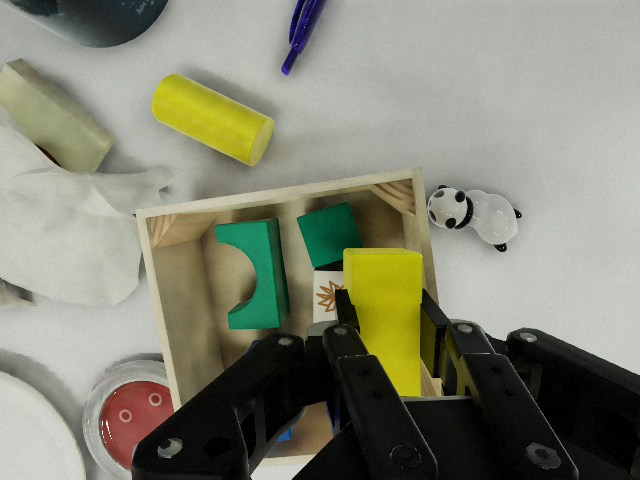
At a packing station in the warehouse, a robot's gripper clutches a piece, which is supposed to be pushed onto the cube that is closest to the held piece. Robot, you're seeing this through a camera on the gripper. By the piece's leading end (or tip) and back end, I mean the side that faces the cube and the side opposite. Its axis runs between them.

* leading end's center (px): [373, 309]
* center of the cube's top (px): [341, 298]
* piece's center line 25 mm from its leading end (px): [383, 324]
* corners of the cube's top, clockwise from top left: [312, 269], [371, 271], [369, 328], [312, 325]
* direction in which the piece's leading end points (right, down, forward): [-0.02, -0.06, 1.00]
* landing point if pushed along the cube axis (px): [371, 299]

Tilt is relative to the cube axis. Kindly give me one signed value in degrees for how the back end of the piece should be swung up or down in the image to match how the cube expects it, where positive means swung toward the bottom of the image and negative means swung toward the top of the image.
+2.6°

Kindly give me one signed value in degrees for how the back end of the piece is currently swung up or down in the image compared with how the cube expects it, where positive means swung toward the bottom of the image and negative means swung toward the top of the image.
-2.6°

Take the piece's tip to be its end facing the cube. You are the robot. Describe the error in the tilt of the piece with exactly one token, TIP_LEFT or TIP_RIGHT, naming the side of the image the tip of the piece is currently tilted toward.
TIP_LEFT

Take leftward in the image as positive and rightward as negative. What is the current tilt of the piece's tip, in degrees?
5.8°

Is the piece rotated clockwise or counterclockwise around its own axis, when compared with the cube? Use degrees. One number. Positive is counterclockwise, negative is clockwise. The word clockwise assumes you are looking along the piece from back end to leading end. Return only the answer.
1.2

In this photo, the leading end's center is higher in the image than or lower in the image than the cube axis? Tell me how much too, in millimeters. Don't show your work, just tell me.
lower, 0.1 mm

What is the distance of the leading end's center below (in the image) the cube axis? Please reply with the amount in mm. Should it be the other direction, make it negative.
0.1
